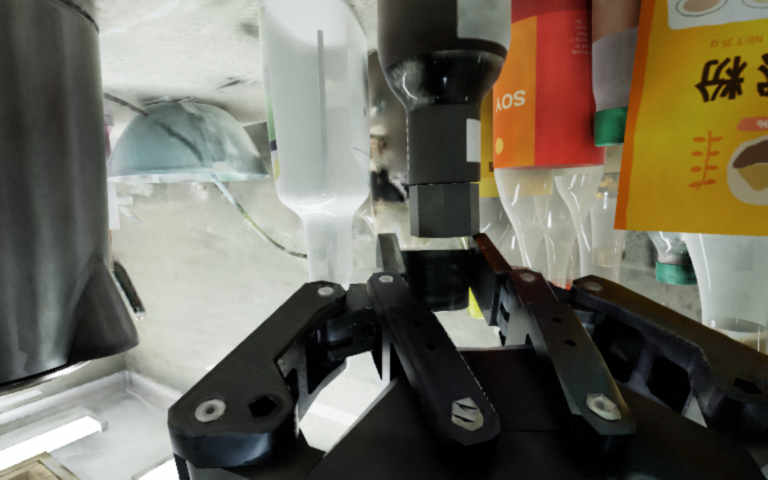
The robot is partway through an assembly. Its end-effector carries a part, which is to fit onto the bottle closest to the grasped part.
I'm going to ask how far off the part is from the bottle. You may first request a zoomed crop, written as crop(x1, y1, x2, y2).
crop(320, 180, 520, 380)
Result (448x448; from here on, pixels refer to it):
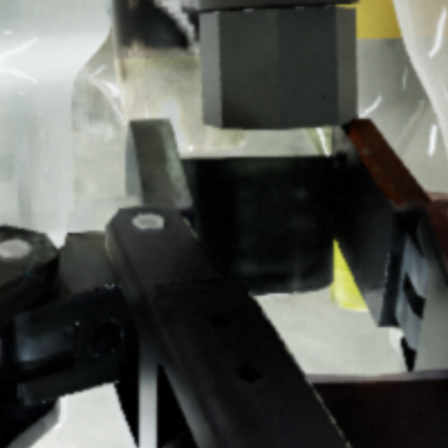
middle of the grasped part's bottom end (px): (244, 155)
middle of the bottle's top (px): (279, 122)
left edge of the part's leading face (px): (155, 157)
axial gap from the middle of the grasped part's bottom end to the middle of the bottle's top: 6.3 mm
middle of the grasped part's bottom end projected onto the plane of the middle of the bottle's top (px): (243, 123)

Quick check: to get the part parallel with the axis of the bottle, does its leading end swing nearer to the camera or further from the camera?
nearer

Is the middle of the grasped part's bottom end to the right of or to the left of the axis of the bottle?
left

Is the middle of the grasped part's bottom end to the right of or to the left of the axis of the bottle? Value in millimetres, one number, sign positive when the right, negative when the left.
-6.7

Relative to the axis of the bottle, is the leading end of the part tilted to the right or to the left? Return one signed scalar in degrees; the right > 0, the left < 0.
0

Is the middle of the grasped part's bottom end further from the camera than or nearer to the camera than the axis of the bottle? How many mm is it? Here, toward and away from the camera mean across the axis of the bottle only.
Hard to tell from this view: somewhere between 14.0 mm nearer and 3.0 mm further. A closer look or another angle would help.
